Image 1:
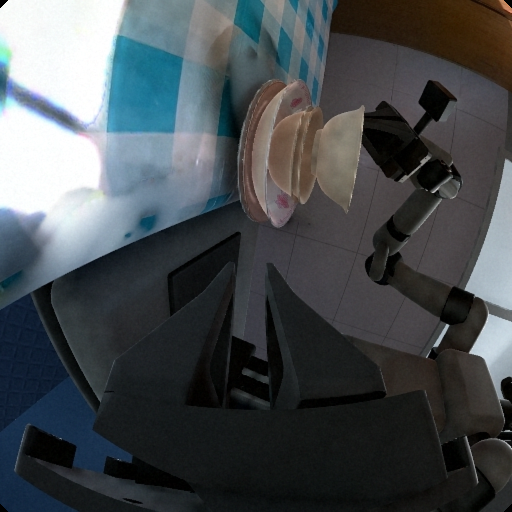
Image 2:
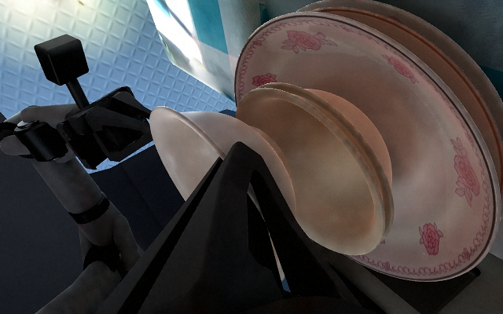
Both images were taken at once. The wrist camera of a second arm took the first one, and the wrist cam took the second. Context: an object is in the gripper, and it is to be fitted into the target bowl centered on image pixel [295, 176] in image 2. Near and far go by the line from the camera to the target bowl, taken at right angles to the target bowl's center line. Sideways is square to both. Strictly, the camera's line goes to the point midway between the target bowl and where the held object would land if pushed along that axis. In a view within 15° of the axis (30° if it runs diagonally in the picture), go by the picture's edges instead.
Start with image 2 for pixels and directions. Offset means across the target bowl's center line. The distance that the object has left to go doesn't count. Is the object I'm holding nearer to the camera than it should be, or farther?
It's farther than it should be.

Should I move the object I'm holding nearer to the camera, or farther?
I should move it nearer.

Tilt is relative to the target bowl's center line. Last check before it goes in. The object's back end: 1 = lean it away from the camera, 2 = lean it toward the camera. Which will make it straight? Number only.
1

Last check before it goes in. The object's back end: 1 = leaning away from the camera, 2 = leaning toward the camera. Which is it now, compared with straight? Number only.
2

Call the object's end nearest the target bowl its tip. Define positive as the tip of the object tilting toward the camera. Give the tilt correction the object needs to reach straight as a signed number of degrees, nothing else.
3

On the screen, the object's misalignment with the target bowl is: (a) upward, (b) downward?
(a) upward
